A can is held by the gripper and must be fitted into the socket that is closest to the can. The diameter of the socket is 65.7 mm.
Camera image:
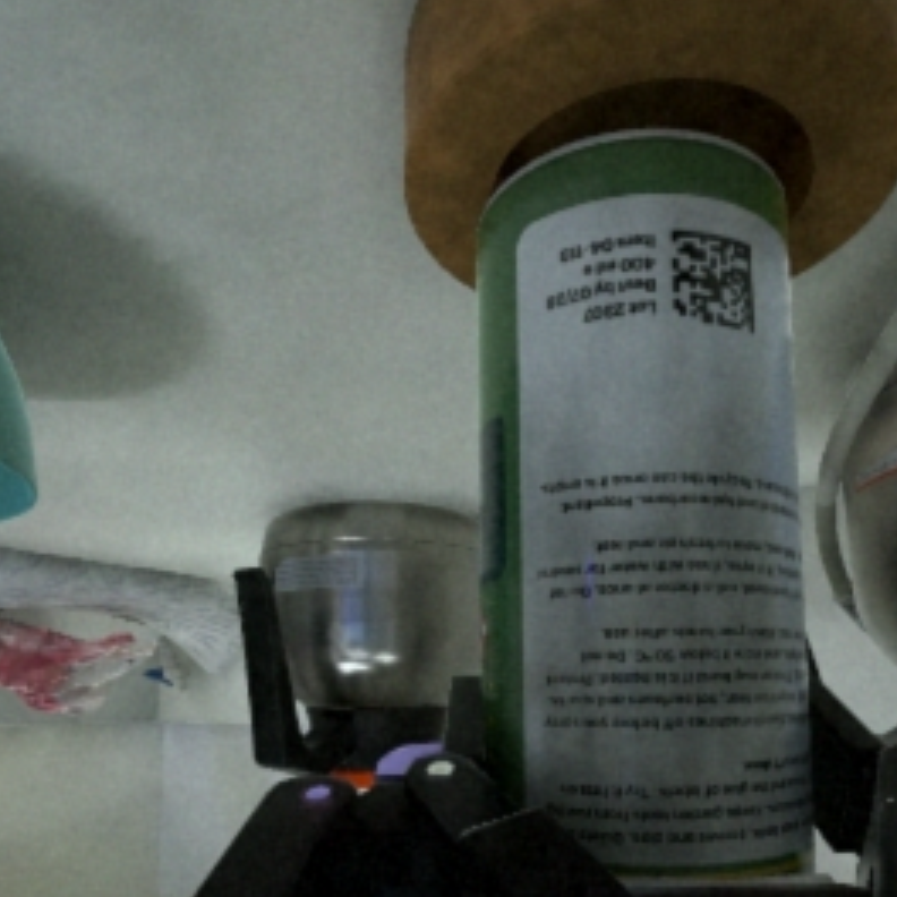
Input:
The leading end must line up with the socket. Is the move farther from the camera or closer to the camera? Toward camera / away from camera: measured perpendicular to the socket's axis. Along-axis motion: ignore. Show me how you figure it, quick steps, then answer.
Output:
Leading end at (626, 232), socket at (646, 206)
Gap along the axis ≈ 3.1 mm
Pushed straight in, it lands at (625, 218)
Its miss has a component of 9.6 px farther from the camera
Scale that way ≈ 2.97 px/mm
Offset = 9.6 / 2.97 = 3.2 mm
Answer: Closer
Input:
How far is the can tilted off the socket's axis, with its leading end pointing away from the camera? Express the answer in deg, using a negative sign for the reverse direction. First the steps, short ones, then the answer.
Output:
If it were straight, the can would be seen about 57° from end-on
It's seen about 58° from end-on
Its rear end leans 58 - 57 = 1° farther from the camera, so its leading end points closer to the camera
Answer: -1
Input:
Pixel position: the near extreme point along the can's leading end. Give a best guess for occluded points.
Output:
(620, 123)
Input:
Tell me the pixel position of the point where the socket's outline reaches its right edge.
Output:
(810, 186)
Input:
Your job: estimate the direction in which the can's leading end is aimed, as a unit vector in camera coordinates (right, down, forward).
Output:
[-0.01, -1.00, 0.08]
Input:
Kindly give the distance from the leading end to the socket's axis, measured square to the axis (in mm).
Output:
5.4
